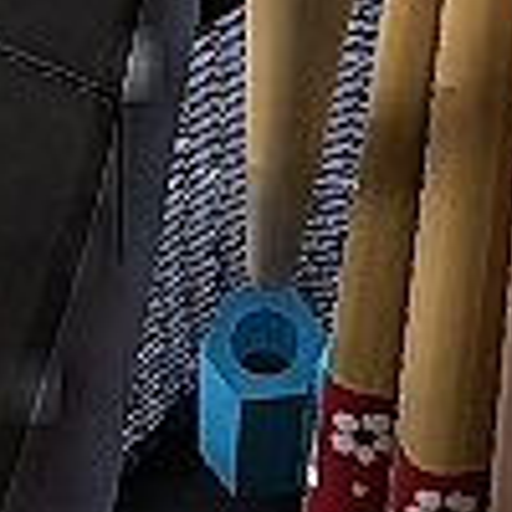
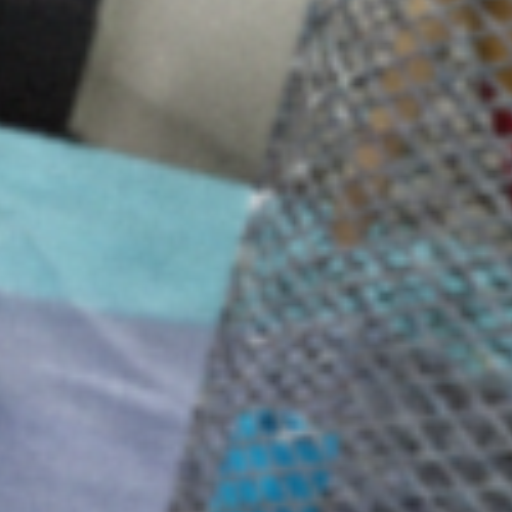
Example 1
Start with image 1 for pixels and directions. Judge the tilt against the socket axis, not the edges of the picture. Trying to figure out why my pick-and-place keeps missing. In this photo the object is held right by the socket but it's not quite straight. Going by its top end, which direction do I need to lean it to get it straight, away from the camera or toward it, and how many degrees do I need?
Away from the camera, 3.8°
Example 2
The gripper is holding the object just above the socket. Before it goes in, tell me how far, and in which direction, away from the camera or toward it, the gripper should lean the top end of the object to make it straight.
3.8 degrees, away from the camera
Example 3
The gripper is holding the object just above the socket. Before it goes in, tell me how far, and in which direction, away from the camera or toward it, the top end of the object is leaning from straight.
3.8 degrees, toward the camera
